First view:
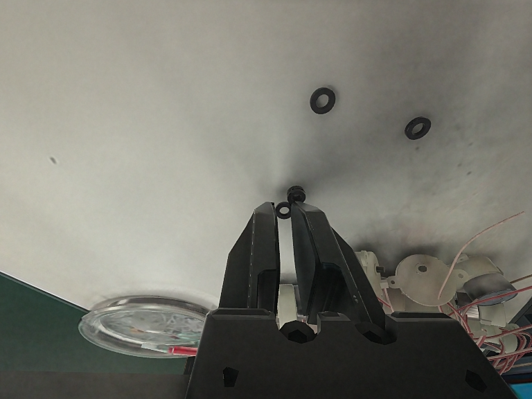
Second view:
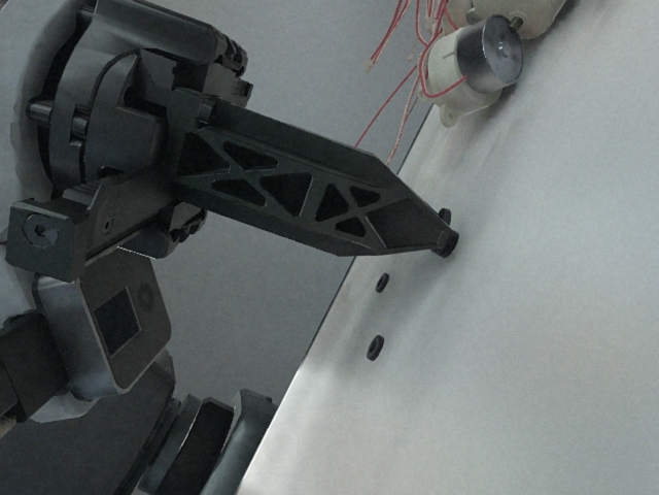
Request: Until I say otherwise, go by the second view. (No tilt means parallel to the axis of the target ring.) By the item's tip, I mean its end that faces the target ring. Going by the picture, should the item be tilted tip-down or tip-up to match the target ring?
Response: tip-down

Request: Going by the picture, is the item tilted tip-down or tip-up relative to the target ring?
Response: tip-up

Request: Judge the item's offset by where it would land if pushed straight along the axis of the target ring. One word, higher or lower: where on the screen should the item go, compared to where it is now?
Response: lower

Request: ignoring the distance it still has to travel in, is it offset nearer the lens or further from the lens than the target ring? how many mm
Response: nearer the lens, 6.7 mm
